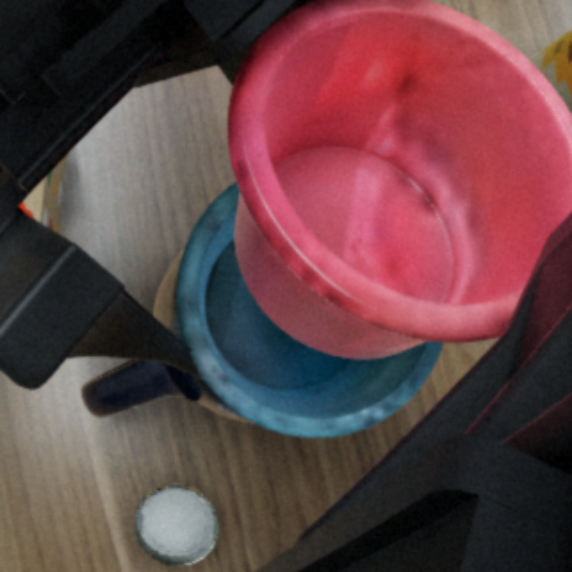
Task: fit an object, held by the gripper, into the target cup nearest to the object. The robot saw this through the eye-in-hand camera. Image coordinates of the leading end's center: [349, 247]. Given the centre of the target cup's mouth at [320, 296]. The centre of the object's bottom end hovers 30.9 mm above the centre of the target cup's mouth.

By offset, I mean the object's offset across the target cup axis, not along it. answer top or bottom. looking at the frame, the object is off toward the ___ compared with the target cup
top
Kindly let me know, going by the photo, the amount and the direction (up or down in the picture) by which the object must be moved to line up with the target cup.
Down, 9.4 mm
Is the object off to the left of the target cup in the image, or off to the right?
It's off to the left.
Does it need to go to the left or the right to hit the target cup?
right
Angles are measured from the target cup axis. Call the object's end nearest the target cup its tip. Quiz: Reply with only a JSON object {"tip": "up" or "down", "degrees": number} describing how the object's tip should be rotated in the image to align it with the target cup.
{"tip": "up", "degrees": 17}
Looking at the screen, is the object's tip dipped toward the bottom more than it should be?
Yes
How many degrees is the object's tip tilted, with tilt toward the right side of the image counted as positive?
-3°
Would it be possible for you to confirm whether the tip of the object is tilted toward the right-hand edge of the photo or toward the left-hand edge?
It is tilted toward the left-hand edge.
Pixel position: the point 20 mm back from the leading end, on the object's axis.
[380, 207]
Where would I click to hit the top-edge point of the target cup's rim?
[323, 177]
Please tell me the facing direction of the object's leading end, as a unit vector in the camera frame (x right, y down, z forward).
[-0.41, 0.49, 0.77]
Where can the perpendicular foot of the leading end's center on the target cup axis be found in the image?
[353, 289]
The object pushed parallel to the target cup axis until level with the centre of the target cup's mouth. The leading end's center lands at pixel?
[317, 261]
